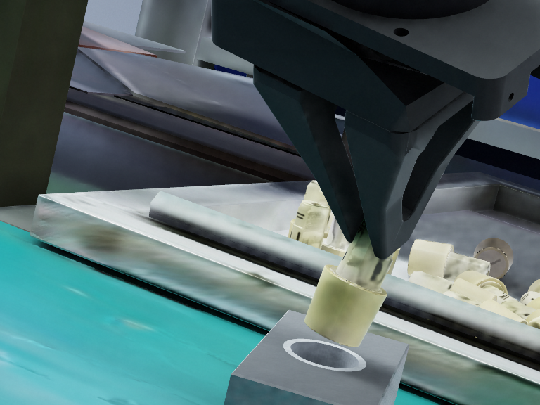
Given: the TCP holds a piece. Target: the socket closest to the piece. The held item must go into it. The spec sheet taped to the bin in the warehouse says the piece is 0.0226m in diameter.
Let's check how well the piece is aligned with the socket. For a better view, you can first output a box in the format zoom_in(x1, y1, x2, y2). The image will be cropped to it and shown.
zoom_in(200, 185, 420, 405)
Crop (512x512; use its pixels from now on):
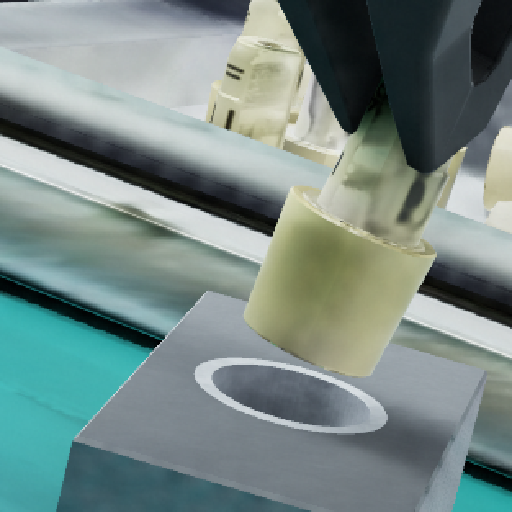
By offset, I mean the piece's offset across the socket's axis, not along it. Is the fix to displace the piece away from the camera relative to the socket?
Yes
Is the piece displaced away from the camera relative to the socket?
No
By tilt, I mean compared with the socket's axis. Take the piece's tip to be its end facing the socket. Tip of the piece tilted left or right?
Left
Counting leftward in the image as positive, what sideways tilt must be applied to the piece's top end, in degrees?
11°
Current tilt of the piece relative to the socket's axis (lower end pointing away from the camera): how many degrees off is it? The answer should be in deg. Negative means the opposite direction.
-4
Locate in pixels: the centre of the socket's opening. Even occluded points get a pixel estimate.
(290, 394)
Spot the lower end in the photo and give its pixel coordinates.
(306, 345)
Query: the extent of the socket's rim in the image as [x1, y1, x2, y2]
[211, 364, 369, 426]
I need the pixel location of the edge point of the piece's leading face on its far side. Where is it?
(309, 330)
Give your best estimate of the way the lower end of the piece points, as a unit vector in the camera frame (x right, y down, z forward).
[-0.40, 0.90, 0.14]
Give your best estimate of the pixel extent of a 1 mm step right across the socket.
7.1
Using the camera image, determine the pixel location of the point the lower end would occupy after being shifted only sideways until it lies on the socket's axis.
(304, 338)
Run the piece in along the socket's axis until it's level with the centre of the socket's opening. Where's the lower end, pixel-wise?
(292, 402)
